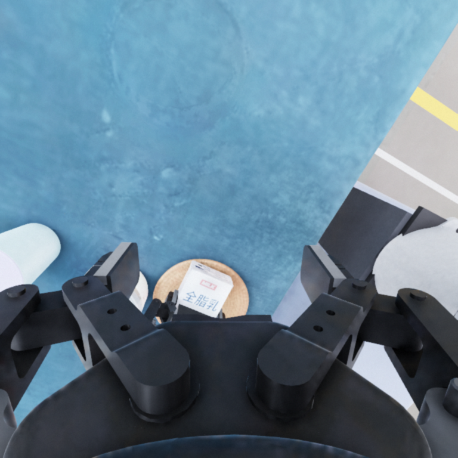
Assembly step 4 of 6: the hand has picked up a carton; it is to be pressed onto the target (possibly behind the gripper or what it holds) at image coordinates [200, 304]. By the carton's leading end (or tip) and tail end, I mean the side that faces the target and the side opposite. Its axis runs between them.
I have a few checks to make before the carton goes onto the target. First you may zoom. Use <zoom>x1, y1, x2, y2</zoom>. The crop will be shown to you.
<zoom>70, 170, 270, 370</zoom>
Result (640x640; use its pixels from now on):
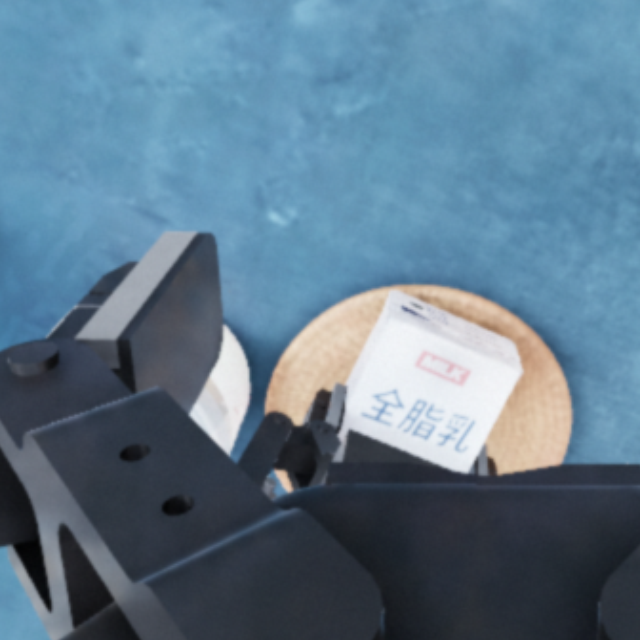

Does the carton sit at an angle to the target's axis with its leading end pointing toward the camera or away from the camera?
Away

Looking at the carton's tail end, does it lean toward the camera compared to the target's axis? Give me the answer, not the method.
Yes

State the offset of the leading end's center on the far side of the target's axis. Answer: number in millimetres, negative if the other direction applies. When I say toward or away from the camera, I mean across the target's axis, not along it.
-17.9
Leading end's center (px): [405, 408]
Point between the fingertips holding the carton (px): [403, 430]
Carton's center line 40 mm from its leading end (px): [404, 449]
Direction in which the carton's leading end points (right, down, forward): [-0.10, -0.22, 0.97]
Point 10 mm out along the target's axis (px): [416, 442]
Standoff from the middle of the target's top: 9.2 mm
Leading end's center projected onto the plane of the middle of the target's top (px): [406, 398]
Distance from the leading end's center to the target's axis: 19.4 mm
